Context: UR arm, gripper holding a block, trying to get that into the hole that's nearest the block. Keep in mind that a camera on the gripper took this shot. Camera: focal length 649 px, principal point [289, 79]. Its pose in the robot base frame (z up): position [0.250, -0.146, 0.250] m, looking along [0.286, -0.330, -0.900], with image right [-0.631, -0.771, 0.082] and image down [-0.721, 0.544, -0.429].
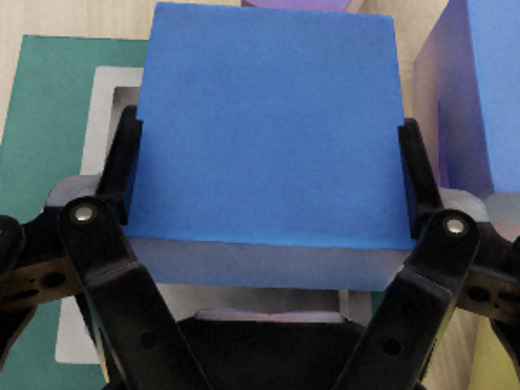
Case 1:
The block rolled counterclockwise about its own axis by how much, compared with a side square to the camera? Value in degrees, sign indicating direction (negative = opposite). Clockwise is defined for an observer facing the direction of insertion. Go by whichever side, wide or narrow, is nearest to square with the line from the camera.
4
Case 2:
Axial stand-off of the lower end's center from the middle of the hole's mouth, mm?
Hard to tell from nearly end-on: about 1 to 24 mm. A look from the side would help.
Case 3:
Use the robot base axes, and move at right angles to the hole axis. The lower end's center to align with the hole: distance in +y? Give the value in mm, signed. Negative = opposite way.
16.1
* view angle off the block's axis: 27°
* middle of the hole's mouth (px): [224, 203]
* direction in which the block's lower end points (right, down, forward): [-0.08, 0.57, 0.82]
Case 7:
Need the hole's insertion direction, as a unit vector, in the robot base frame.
[0.00, 0.00, -1.00]
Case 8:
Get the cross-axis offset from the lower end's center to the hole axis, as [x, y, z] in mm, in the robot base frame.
[1.3, 16.1, 0.0]
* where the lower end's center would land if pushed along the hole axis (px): [265, 177]
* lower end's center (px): [266, 171]
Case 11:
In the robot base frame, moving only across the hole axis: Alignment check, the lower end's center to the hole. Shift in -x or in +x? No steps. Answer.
+x
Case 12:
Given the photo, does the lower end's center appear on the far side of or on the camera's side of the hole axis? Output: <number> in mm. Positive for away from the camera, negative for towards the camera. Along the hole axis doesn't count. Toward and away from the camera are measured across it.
9.8
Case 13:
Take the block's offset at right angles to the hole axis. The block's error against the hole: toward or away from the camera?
Away
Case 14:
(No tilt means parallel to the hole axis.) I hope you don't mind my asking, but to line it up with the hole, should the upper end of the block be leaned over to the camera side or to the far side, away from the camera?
Camera side
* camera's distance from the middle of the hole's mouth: 21.7 cm
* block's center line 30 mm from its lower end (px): [271, 123]
